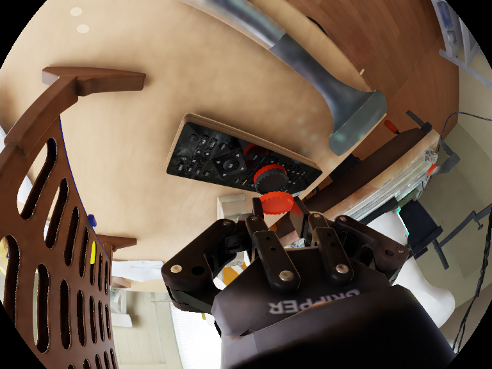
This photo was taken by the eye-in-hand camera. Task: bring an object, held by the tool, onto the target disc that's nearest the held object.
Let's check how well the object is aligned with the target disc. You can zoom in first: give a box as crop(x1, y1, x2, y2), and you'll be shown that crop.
crop(220, 140, 320, 240)
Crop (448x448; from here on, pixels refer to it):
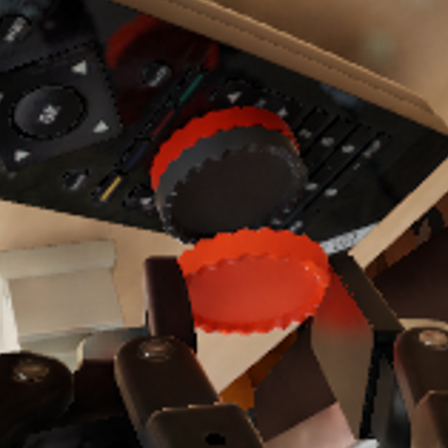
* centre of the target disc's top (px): (236, 200)
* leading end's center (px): (248, 272)
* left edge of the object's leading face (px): (170, 287)
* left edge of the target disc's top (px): (164, 230)
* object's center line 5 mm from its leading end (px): (250, 293)
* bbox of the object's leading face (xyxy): [167, 226, 328, 310]
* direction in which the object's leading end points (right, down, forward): [-0.02, -0.81, 0.58]
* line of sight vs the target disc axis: 55°
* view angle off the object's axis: 60°
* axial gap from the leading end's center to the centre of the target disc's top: 17.5 mm
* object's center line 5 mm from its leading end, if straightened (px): (256, 292)
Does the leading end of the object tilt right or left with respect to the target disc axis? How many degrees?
right, 13°
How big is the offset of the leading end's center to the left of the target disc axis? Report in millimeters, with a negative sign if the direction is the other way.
3.3
